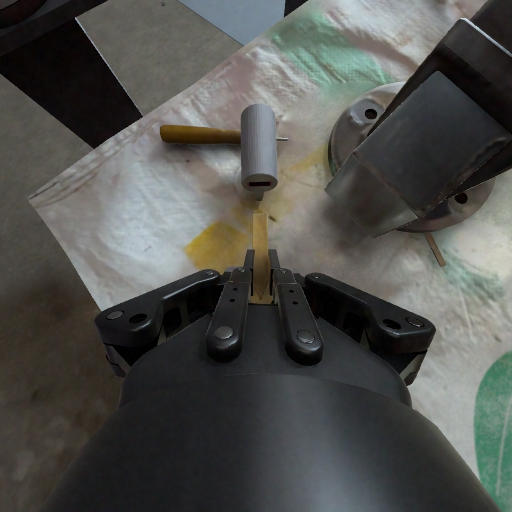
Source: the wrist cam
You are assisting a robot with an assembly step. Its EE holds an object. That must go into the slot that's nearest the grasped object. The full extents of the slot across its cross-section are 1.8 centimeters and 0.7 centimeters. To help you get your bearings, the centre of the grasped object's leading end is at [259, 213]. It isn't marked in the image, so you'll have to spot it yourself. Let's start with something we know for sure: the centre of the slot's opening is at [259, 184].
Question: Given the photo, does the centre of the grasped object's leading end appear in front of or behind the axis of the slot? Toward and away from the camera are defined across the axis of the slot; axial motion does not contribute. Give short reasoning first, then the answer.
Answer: Leading end at [259, 213], slot at [259, 184]
Gap along the axis ≈ 23.0 mm
Pushed straight in, it lands at [259, 189]
Its miss has a component of 5.2 px away from the viewer
Scale that way ≈ 0.56 px/mm
Offset = 5.2 / 0.56 = 9.3 mm
Answer: Behind

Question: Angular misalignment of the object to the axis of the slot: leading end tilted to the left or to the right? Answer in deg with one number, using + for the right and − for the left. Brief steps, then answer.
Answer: Leading end at [259, 213]
50 mm back along its center line: [260, 269]
If it were straight, that would be at [261, 269]
The difference has a component of 0.8 px to the left
At about 1.17 px/mm, that's 0.8 / 1.17 = 0.7 mm
Its back end leans asin(0.7 / 50) = 1° that way, so its leading end points to the right
Answer: 1

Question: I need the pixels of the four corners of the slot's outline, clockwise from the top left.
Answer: [248, 182], [270, 181], [269, 185], [249, 186]

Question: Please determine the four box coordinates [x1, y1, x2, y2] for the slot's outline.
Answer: [248, 181, 270, 186]

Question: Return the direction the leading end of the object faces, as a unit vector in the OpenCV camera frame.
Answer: [-0.01, -0.99, 0.15]

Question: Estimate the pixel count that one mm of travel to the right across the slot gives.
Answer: 1.2
